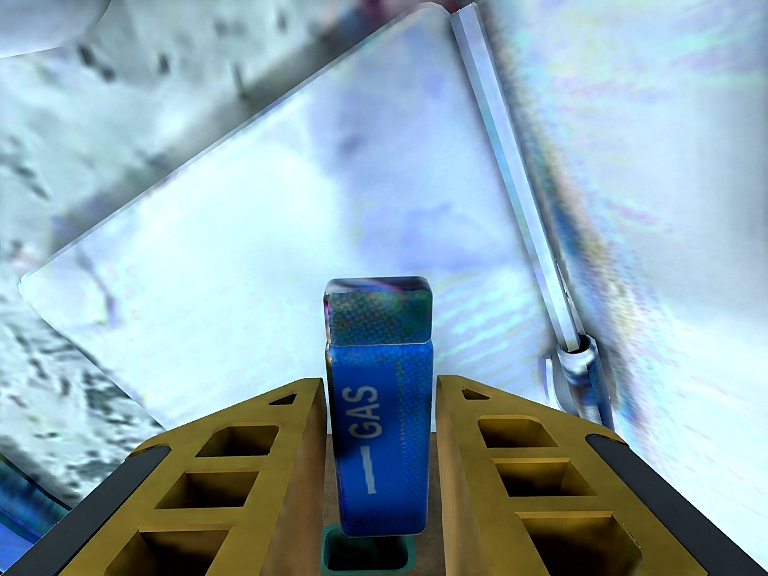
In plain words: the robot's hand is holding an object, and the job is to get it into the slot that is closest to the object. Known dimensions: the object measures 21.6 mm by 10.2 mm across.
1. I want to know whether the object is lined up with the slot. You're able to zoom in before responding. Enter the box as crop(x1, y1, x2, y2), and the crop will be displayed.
crop(100, 106, 570, 576)
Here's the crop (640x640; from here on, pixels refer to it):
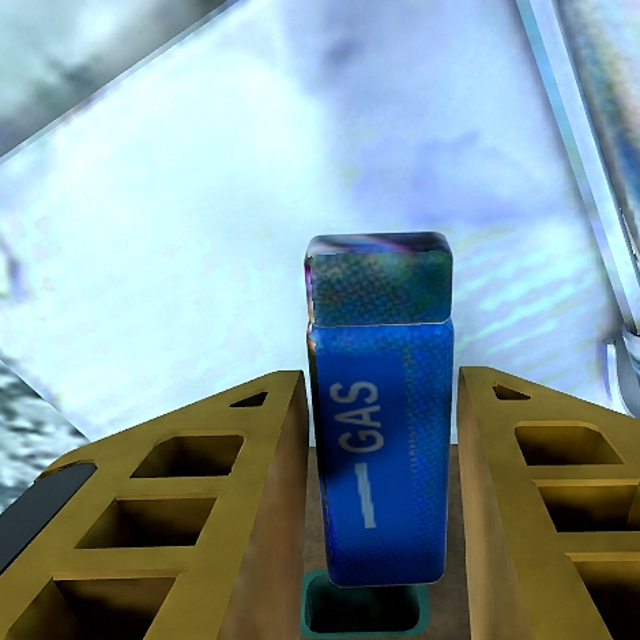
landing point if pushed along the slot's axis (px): [386, 601]
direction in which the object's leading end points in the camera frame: [0.02, 0.91, 0.41]
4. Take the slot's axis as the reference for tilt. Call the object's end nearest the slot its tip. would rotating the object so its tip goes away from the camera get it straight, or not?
yes
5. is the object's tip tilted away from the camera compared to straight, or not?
no
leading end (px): [386, 567]
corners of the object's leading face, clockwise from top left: [332, 547], [438, 542], [444, 589], [329, 594]
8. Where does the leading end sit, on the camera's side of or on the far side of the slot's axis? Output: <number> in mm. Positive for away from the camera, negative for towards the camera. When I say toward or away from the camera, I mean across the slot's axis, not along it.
0
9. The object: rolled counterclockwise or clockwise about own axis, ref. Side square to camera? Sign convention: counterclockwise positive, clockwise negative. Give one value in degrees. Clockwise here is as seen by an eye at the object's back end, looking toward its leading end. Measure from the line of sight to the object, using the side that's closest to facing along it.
1
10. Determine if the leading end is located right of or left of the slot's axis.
right
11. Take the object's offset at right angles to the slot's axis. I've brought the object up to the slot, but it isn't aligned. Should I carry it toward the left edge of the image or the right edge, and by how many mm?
The left edge, 5 mm
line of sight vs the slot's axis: 28 degrees
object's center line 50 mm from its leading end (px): [380, 342]
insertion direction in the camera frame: [0.00, 0.86, 0.50]
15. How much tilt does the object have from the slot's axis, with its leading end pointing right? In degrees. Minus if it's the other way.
1
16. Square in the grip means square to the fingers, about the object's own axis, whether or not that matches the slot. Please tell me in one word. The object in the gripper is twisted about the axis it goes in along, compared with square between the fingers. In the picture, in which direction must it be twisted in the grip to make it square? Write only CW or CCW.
CW
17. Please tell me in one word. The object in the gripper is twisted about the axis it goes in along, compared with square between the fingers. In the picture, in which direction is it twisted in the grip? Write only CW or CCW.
CCW
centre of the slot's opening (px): [362, 601]
